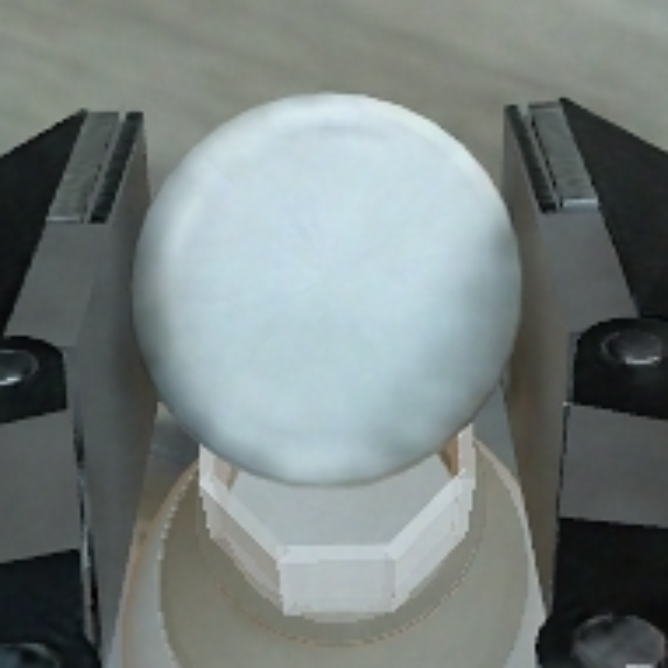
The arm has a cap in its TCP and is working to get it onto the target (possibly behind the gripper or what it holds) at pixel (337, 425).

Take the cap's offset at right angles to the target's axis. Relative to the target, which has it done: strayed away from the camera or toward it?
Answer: away
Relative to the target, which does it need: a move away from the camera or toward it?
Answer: toward
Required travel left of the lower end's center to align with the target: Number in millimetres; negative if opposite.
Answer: -0.4
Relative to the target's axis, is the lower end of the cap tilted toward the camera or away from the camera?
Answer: away
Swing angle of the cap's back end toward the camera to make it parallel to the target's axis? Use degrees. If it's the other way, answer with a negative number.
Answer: -22
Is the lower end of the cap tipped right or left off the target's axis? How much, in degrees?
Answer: 0 degrees
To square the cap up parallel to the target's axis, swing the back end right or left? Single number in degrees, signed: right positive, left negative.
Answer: 0
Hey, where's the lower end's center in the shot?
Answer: (329, 305)
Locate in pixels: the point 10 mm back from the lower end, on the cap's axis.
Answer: (328, 291)
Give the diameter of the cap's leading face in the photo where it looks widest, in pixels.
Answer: 362
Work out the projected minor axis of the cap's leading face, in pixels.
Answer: 353
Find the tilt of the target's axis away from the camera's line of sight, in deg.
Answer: 24
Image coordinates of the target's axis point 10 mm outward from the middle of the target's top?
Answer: (335, 377)
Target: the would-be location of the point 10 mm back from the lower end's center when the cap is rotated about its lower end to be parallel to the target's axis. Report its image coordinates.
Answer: (326, 248)
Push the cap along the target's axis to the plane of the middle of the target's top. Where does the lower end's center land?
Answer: (330, 354)
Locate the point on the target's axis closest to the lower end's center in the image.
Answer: (335, 378)
